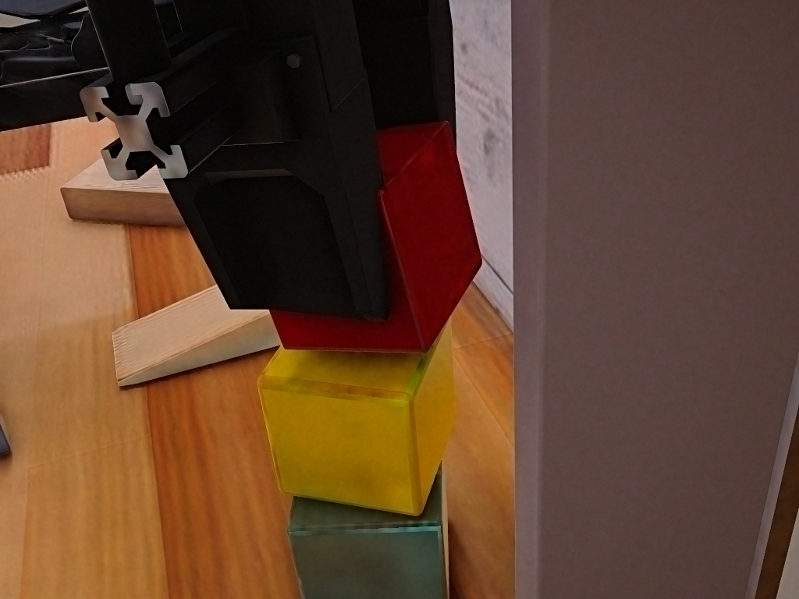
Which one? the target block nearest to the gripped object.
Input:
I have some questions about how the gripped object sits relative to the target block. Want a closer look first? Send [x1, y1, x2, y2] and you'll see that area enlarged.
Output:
[190, 130, 580, 520]
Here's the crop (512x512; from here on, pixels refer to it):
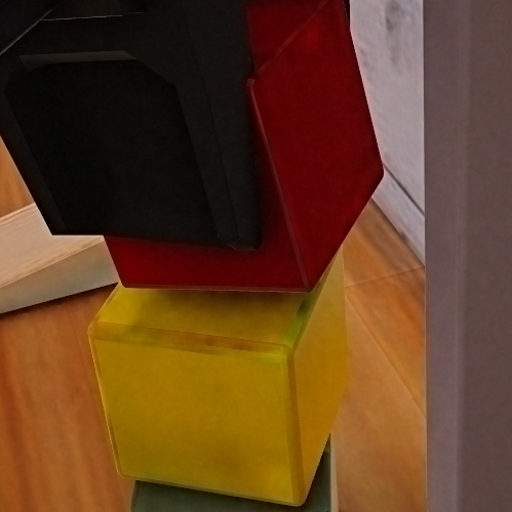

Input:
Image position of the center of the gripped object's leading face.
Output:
(258, 231)

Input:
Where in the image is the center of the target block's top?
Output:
(219, 276)

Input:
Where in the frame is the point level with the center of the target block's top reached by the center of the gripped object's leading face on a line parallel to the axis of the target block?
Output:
(262, 269)

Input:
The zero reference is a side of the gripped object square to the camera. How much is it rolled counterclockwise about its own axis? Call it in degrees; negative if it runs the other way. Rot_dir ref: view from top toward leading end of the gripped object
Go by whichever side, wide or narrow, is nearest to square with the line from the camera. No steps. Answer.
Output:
-33

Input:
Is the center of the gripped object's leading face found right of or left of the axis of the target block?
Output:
Right

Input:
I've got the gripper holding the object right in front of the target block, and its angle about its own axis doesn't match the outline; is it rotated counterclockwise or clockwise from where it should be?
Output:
It's rotated 7° clockwise from where it should be.

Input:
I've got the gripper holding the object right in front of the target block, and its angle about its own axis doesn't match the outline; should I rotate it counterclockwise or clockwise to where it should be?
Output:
Rotate it 7° counterclockwise.

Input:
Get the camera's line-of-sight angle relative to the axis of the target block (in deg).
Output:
55 deg

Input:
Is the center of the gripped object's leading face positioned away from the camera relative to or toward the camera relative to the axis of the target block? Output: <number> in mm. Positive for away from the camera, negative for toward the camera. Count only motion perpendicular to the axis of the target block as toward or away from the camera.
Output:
0.5

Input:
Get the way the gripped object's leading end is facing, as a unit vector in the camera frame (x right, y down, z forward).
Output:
[0.26, 0.84, 0.47]

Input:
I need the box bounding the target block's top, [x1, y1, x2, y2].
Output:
[82, 213, 344, 354]

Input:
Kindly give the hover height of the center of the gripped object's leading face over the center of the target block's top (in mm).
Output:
6.4 mm

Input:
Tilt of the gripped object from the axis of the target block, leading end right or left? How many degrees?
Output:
Right, 10 deg

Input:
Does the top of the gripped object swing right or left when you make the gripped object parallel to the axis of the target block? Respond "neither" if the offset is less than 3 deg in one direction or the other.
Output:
Right

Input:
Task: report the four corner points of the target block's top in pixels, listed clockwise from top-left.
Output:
(161, 213), (344, 230), (290, 354), (82, 327)
